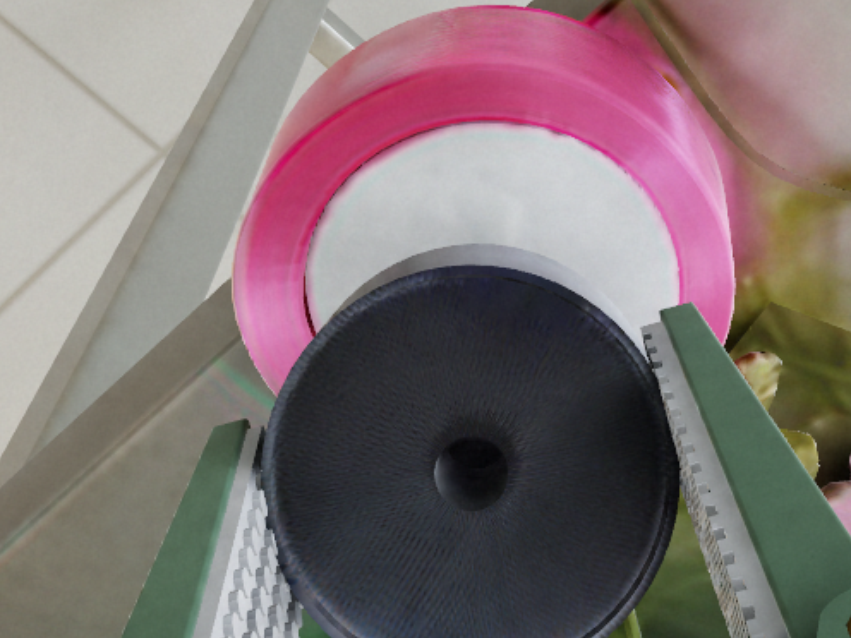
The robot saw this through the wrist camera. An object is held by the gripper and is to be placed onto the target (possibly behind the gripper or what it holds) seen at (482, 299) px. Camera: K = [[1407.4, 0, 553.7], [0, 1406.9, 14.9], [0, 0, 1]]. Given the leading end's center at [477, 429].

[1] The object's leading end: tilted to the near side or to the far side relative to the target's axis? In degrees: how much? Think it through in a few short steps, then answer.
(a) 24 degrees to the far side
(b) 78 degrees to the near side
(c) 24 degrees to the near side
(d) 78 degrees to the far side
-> If it were straight, the object would be seen about 38° from end-on
It's seen about 14° from end-on
Its back end leans 38 - 14 = 24° to the near side, so its leading end points to the far side
Final answer: a

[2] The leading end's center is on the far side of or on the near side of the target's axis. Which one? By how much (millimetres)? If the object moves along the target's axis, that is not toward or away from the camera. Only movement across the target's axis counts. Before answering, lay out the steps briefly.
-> Leading end at [477, 429], target at [482, 299]
Gap along the axis ≈ 31.4 mm
Pushed straight on, it lands at [488, 301]
Its miss has a component of 1.7 px to the far side
Scale that way ≈ 5.37 px/mm
Offset = 1.7 / 5.37 = 0.3 mm
Final answer: far side, 0.3 mm

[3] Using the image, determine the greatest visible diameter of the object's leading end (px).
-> 375 px

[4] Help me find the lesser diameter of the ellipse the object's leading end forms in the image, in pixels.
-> 367 px

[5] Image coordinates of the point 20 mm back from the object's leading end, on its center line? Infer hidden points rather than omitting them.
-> [472, 469]

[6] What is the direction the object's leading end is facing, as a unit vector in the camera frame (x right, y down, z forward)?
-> [-0.02, 0.05, 1.00]

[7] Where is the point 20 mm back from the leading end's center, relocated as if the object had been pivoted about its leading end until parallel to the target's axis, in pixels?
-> [468, 533]
